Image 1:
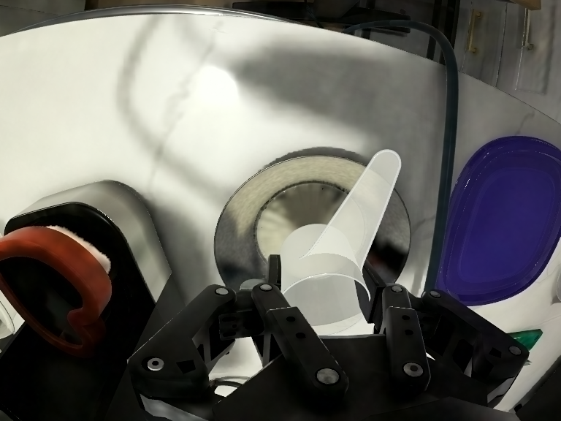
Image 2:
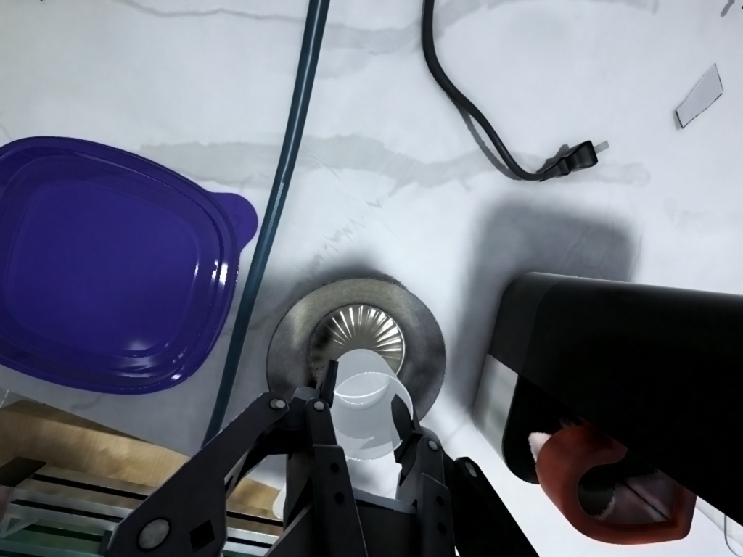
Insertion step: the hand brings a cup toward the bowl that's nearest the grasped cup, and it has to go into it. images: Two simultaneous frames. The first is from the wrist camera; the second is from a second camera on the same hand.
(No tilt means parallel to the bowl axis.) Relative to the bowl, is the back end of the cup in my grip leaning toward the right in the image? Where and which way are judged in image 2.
Yes
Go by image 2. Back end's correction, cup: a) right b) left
b
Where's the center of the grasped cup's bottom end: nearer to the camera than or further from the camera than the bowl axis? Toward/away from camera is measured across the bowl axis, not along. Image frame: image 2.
Further
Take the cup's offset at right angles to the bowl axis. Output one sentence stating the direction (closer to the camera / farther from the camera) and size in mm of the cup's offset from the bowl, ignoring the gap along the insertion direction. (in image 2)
The cup is 6.0 mm farther from the camera.
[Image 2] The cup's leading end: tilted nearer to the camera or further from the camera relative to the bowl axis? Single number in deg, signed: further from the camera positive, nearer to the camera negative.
+4
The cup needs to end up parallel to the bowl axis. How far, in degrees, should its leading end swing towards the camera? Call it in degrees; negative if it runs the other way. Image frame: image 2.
+4
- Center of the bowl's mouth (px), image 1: (315, 255)
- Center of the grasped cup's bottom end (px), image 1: (314, 251)
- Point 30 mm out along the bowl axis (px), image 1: (321, 284)
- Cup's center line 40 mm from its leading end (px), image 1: (322, 297)
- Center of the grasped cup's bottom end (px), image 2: (359, 377)
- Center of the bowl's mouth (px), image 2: (360, 366)
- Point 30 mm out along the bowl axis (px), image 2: (363, 389)
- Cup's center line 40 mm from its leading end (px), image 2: (367, 408)
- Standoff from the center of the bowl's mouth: 4.5 mm
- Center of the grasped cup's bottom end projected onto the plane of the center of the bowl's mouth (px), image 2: (359, 374)
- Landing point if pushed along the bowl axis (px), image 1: (313, 247)
